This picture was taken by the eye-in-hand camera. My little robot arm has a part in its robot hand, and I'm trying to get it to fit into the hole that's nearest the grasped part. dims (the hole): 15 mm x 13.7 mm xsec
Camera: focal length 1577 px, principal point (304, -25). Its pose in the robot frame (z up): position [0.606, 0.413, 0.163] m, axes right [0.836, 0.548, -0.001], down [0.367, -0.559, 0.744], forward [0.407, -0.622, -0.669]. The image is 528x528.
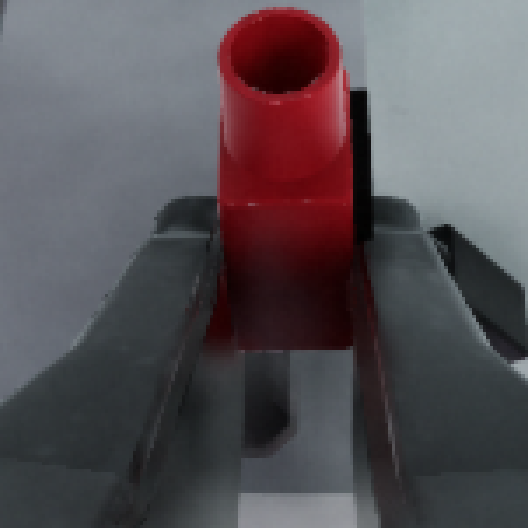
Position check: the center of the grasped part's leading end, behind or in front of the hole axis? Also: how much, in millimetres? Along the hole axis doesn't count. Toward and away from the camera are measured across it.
1.9 mm in front

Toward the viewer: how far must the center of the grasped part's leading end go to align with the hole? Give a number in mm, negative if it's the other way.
-1.9

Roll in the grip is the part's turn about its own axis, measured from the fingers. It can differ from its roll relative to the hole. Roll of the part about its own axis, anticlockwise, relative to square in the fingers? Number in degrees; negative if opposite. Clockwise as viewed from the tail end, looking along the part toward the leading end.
1

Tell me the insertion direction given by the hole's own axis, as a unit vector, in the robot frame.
[0.56, -0.83, 0.00]

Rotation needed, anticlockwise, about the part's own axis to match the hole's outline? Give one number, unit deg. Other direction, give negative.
-1

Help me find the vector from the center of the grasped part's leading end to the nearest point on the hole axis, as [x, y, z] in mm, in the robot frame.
[-7.0, -4.7, -1.3]

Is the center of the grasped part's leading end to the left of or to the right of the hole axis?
right

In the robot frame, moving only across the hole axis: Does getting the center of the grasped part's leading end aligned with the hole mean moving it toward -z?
yes

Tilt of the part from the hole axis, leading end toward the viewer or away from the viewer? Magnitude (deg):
1 degree away

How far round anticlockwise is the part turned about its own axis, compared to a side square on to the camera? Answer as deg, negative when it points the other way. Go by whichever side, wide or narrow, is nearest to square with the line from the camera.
-2
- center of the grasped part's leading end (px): (303, 282)
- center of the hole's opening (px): (221, 376)
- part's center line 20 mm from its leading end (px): (295, 154)
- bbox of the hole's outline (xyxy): [147, 309, 290, 447]
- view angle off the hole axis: 28 degrees
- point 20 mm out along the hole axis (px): (209, 270)
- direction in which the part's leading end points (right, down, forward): [0.03, 0.66, 0.75]
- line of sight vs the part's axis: 30 degrees
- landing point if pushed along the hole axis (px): (305, 387)
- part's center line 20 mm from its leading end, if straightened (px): (299, 152)
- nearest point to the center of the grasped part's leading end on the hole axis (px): (209, 270)
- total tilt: 1 degree
